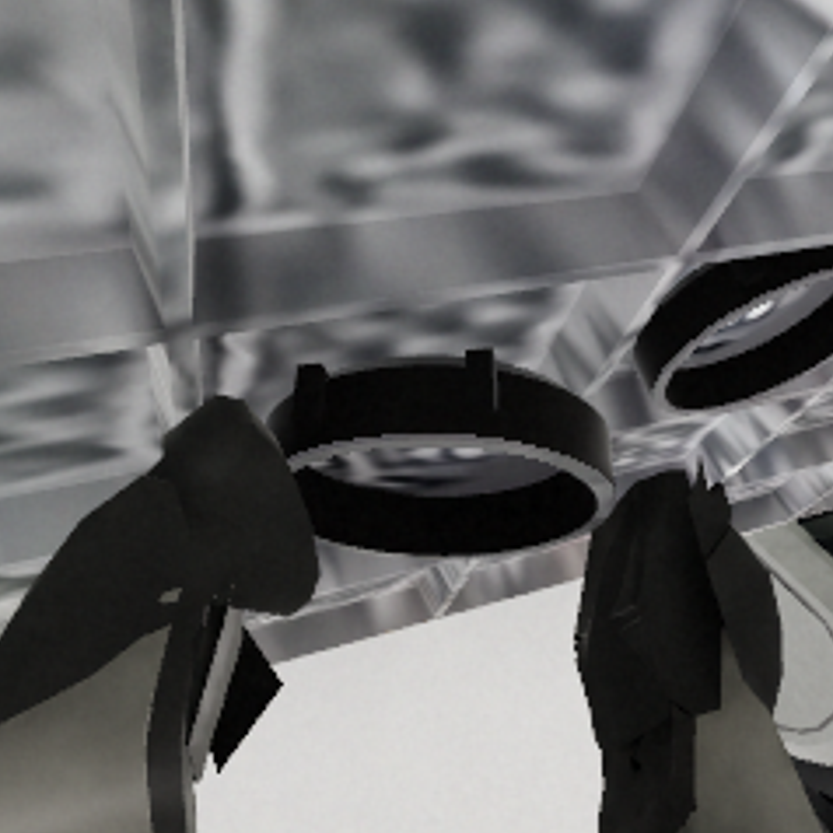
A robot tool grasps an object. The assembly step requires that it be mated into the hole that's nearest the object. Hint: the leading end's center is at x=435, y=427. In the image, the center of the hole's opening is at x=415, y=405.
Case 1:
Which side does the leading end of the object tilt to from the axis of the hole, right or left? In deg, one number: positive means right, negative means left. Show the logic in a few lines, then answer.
Leading end at x=435, y=427
10 mm back along its center line: x=434, y=495
If it were straight, that would be at x=459, y=492
The difference has a component of 24.2 px left
At about 7.5 px/mm, that's 24.2 / 7.5 = 3.2 mm
Its tail end leans asin(3.2 / 10) = 19° that way, so its leading end points right
Answer: 19
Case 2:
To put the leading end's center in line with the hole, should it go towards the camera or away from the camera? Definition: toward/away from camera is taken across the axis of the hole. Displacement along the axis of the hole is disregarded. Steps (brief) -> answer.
Leading end at x=435, y=427, hole at x=415, y=405
Gap along the axis ≈ 9.2 mm
Pushed straight in, it lands at x=415, y=371
Its miss has a component of 31.8 px towards the camera
Scale that way ≈ 2.98 px/mm
Offset = 31.8 / 2.98 = 10.7 mm
Answer: away
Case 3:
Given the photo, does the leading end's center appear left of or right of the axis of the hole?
right
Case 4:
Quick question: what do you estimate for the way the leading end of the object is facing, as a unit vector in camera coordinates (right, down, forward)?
[0.02, -0.86, 0.51]
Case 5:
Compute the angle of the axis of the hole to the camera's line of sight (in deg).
64 degrees
